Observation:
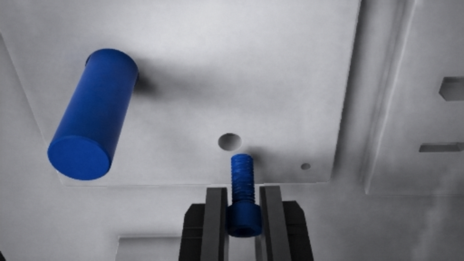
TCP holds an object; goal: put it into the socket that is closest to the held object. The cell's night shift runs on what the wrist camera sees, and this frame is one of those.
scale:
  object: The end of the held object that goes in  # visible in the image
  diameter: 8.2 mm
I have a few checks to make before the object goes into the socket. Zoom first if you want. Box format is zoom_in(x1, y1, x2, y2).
zoom_in(140, 80, 300, 240)
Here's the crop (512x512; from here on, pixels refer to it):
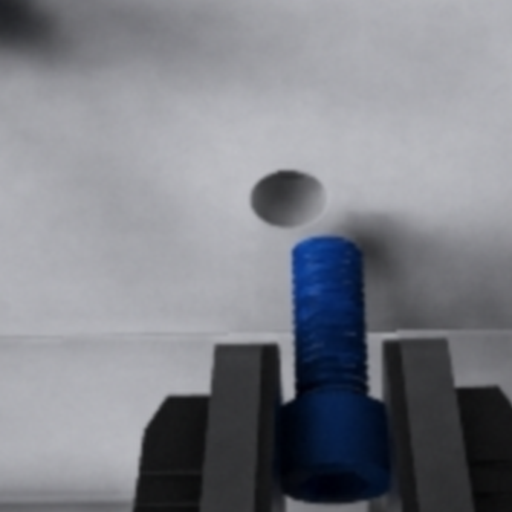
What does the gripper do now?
Swing the object's tail end 16° towards the camera, pivoting on its leading end. Move the object 4 mm left and 4 mm towards the camera. Then guide it straight in.
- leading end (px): (327, 252)
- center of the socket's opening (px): (289, 200)
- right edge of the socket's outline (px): (327, 200)
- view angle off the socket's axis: 42°
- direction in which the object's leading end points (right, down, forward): [-0.02, -0.84, 0.55]
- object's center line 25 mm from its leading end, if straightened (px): (330, 421)
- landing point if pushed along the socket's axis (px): (326, 226)
